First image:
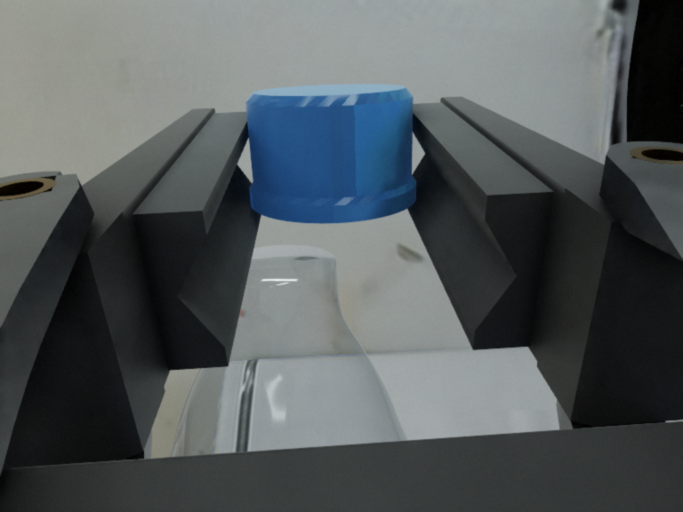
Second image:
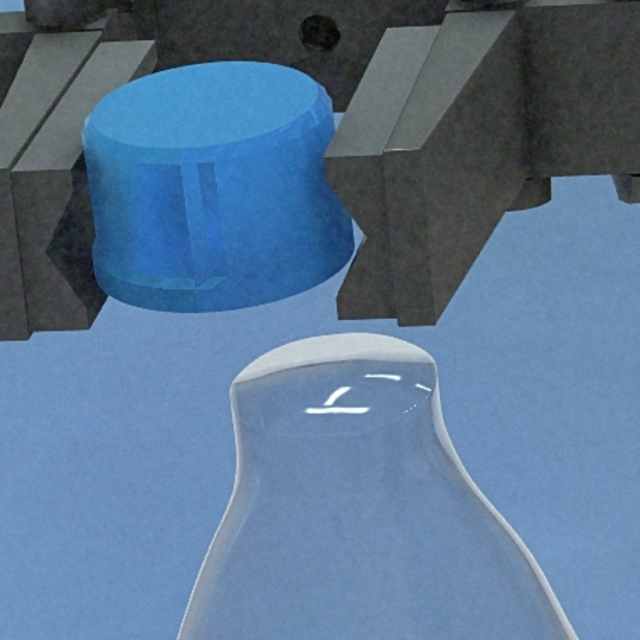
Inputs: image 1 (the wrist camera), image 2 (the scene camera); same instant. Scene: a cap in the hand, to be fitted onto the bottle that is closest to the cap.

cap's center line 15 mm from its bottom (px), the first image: [330, 121]
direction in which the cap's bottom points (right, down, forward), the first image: [0.03, 0.93, 0.37]
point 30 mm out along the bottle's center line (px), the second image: [304, 165]
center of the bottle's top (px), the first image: [276, 262]
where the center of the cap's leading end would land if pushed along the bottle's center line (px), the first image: [336, 268]
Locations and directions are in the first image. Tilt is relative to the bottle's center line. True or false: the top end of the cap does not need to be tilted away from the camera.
False
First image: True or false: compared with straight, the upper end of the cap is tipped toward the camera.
True
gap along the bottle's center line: 14.9 mm
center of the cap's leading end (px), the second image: [224, 258]
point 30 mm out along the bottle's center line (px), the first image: [265, 121]
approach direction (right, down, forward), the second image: [0.14, 0.87, 0.47]
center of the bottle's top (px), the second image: [333, 381]
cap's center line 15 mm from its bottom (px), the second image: [210, 147]
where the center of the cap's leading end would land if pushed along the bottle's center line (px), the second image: [239, 363]
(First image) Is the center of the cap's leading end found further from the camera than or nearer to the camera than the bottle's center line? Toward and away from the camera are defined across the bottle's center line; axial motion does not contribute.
nearer
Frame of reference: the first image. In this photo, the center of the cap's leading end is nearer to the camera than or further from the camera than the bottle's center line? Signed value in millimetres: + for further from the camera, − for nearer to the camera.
-6.3
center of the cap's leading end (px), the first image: [333, 198]
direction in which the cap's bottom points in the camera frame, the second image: [0.13, 0.90, 0.42]
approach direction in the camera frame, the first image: [0.04, 0.95, 0.32]
